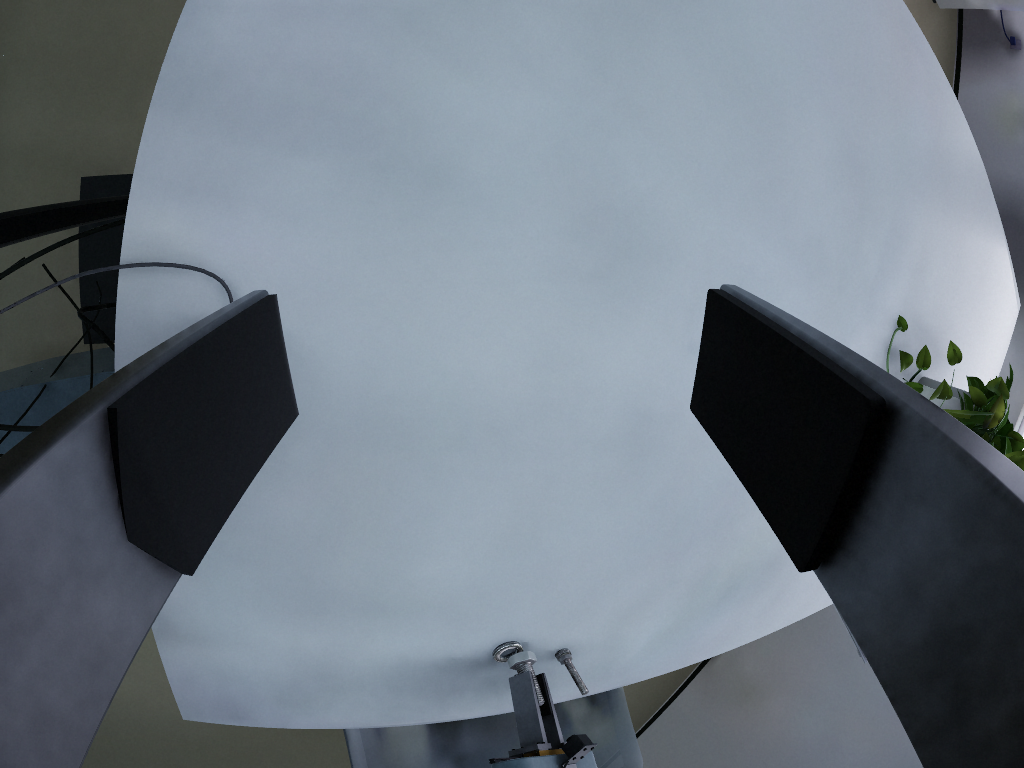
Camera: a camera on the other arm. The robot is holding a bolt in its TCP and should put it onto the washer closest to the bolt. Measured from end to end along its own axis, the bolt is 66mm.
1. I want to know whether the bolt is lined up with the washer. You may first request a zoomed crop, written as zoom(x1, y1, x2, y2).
zoom(480, 590, 580, 690)
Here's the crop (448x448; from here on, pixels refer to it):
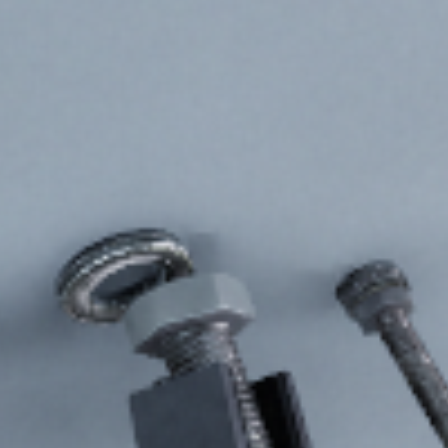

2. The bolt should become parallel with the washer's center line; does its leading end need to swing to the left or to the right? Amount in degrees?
Left, 7°

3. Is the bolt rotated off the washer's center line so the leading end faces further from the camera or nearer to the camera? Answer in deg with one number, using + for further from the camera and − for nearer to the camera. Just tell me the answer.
-9

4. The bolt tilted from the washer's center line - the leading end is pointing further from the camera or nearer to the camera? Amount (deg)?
Nearer, 9°

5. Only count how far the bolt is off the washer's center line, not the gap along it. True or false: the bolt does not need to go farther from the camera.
True

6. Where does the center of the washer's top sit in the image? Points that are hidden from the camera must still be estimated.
[128, 286]

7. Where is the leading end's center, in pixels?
[182, 297]

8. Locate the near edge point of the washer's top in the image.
[113, 255]

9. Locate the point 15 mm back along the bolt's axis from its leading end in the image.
[198, 345]

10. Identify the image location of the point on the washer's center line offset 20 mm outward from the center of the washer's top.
[156, 344]

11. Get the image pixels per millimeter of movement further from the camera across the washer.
1.9

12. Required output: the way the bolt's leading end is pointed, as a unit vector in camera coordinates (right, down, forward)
[-0.27, -0.56, 0.79]

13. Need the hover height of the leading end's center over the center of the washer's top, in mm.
3.8 mm

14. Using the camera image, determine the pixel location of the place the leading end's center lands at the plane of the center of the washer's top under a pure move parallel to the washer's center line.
[176, 286]
